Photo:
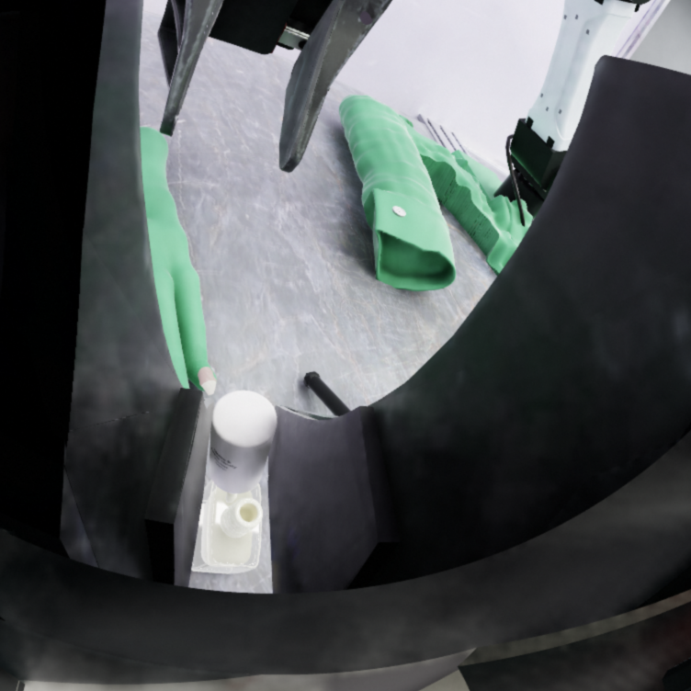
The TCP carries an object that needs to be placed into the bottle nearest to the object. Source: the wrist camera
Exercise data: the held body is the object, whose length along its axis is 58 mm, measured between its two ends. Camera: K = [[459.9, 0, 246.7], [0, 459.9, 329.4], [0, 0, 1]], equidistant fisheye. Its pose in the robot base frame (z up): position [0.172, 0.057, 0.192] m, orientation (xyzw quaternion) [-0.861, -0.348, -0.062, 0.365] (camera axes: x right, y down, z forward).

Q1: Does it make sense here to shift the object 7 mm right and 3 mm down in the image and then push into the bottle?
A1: Not yet. Tilt the object's tail end 16 degrees right, pivoting on its leading end. Then make that move, and guide it straight in.
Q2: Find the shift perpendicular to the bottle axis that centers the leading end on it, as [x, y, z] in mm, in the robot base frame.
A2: [7.9, 1.7, 0.0]
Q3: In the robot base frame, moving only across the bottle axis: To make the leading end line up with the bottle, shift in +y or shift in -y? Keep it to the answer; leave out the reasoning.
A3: +y
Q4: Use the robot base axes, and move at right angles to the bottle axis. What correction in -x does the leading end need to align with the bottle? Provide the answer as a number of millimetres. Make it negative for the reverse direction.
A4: -8
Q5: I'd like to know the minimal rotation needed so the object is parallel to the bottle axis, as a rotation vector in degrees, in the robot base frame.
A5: [-8, 14, 0]
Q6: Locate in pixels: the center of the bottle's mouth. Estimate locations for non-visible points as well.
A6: (249, 512)
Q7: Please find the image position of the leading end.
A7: (230, 499)
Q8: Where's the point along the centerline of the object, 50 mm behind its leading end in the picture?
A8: (242, 432)
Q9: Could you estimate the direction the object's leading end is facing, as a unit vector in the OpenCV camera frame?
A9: [-0.09, 0.65, 0.76]
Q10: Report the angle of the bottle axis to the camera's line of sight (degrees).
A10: 27 degrees
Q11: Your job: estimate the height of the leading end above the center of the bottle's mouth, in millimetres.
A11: 2 mm
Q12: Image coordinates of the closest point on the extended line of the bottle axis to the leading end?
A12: (250, 511)
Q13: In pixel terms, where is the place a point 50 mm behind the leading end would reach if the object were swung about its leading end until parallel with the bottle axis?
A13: (296, 443)
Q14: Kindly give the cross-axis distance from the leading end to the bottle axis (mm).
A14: 8 mm
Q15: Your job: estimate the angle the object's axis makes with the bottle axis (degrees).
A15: 16 degrees
